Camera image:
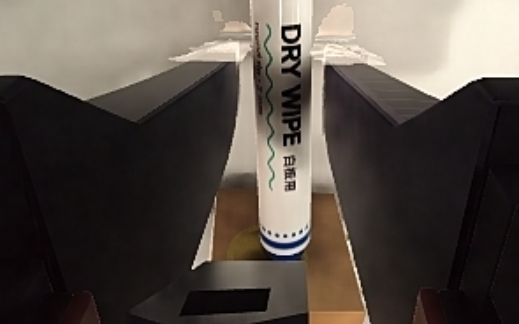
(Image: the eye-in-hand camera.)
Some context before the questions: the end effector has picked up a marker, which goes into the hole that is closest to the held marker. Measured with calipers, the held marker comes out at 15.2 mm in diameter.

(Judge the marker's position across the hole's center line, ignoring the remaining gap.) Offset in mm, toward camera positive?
-1.0 mm
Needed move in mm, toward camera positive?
1.0 mm
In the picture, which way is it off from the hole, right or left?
right
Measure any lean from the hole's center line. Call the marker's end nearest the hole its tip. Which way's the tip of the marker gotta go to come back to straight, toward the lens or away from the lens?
Away
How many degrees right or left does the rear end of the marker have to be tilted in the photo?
11° right.
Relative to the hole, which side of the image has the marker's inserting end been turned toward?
Right
